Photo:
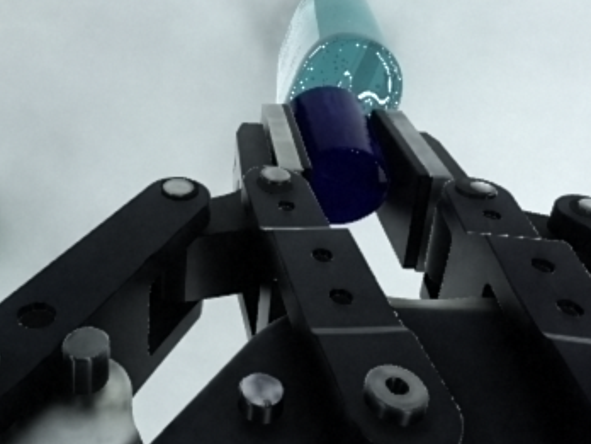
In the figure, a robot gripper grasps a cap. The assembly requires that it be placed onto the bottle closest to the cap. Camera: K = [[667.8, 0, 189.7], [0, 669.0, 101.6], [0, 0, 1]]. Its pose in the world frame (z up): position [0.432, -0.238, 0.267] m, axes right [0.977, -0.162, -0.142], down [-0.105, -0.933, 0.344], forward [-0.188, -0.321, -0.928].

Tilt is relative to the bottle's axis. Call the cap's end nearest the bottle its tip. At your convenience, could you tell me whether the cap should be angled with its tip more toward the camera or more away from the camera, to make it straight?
Away
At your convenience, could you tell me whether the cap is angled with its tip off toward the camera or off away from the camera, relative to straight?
Toward
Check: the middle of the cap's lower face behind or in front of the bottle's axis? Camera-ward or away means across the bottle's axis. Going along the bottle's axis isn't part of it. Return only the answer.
In front
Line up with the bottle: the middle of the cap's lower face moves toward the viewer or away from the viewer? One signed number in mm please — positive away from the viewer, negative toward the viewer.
7.0
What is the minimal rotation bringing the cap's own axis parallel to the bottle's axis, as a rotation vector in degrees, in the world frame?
[-14, -3, 0]
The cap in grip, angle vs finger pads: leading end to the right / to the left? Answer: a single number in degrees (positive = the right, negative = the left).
2
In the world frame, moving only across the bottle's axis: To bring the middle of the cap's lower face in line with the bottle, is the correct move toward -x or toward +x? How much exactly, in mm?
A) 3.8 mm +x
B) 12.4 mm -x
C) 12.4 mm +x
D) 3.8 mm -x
A
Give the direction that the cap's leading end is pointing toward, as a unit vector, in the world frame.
[-0.06, 0.24, -0.97]
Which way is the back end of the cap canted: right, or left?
It's canted right.
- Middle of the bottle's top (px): [337, 121]
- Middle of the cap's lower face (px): [324, 121]
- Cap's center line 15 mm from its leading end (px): [331, 156]
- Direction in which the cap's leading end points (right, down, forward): [0.04, -0.55, 0.83]
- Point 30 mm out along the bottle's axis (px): [345, 167]
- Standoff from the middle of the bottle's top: 15.5 mm
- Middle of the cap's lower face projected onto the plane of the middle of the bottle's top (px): [321, 100]
